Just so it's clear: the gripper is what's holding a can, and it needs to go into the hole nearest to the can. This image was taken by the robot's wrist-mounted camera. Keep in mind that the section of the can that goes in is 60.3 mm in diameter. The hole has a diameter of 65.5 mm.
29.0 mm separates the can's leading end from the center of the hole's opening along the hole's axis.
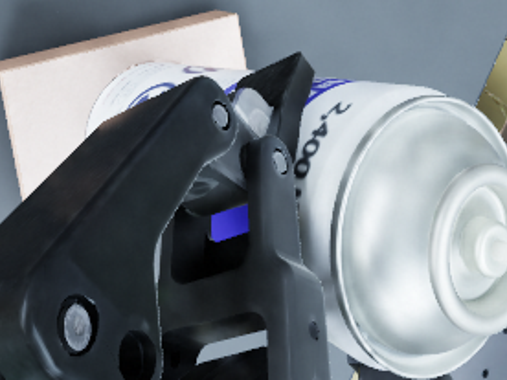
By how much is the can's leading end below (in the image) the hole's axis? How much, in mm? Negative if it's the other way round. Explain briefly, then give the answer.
Leading end at [150, 131], hole at [156, 126]
Gap along the axis ≈ 29.0 mm
Pushed straight in, it lands at [134, 116]
Its miss has a component of 12.3 px up in the image
Scale that way ≈ 2.07 px/mm
Offset = 12.3 / 2.07 = 5.9 mm
So: -5.9
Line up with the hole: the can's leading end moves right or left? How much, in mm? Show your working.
Leading end at [150, 131], hole at [156, 126]
Gap along the axis ≈ 29.0 mm
Pushed straight in, it lands at [134, 116]
Its miss has a component of 22.0 px left
Scale that way ≈ 2.04 px/mm
Offset = 22.0 / 2.04 = 10.8 mm
So: Right, 10.8 mm
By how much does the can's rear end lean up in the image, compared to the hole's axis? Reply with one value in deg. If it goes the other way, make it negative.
5
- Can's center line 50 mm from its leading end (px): [200, 148]
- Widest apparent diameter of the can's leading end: 140 px
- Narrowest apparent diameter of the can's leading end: 121 px
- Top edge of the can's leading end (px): [148, 64]
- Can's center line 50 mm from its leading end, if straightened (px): [185, 164]
